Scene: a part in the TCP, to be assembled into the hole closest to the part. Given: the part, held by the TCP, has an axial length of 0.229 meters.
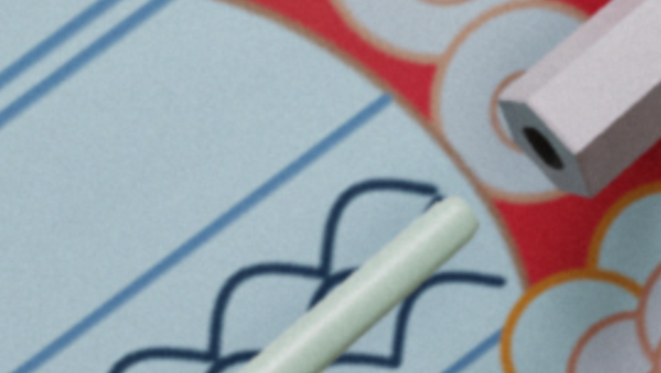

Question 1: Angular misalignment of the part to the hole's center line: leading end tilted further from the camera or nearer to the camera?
Further
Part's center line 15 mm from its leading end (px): [384, 281]
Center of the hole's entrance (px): [543, 148]
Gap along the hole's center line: 12.9 mm
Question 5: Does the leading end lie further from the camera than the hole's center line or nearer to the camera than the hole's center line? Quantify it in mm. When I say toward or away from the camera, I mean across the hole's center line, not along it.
0.1 mm further
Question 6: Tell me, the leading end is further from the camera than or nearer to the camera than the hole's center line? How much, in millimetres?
0.1 mm further
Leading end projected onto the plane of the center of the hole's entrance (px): [541, 146]
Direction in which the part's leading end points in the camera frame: [0.65, -0.60, 0.46]
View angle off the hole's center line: 73.1°
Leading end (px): [466, 210]
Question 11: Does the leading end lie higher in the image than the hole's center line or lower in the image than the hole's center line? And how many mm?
0.4 mm higher
